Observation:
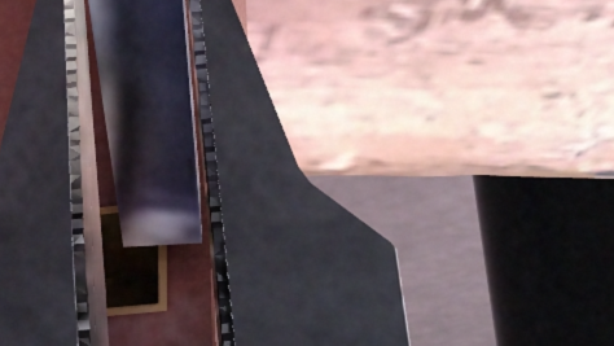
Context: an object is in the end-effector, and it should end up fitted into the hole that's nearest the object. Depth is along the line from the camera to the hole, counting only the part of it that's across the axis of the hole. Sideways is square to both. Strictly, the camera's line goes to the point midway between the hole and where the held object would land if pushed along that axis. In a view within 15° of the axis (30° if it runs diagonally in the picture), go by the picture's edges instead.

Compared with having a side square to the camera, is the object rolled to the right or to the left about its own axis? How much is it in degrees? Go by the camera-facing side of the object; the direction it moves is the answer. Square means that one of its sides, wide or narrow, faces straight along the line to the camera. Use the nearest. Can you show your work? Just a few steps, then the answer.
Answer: Across its leading end, its midline runs from [123, 216] to [200, 212]
Square to the camera, that would run from [123, 218] to [200, 210]
So it's rolled about 4° to the left
=> left, 4°

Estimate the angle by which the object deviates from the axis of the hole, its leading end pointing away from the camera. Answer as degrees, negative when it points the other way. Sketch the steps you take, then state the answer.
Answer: Leading end at [162, 214]
20 mm back along its center line: [147, 77]
If it were straight, that would be at [110, 116]
The difference has a component of 19.3 px further from the camera
At about 8.81 px/mm, that's 19.3 / 8.81 = 2.2 mm
Its rear end leans asin(2.2 / 20) = 6° that way, so its leading end points nearer to the camera
=> -6

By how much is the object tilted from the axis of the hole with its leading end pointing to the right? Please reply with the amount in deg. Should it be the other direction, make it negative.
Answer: -14

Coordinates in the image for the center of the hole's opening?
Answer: [108, 259]

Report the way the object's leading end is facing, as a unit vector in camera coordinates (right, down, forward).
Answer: [0.10, 0.74, 0.67]

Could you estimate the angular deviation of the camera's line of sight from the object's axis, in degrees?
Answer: 40°

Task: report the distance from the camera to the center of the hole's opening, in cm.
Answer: 15.0 cm

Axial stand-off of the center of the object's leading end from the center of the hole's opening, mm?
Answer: 7.7 mm

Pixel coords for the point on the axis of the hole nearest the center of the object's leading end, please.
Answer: [88, 228]

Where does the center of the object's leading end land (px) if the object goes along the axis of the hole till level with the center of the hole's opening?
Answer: [179, 246]
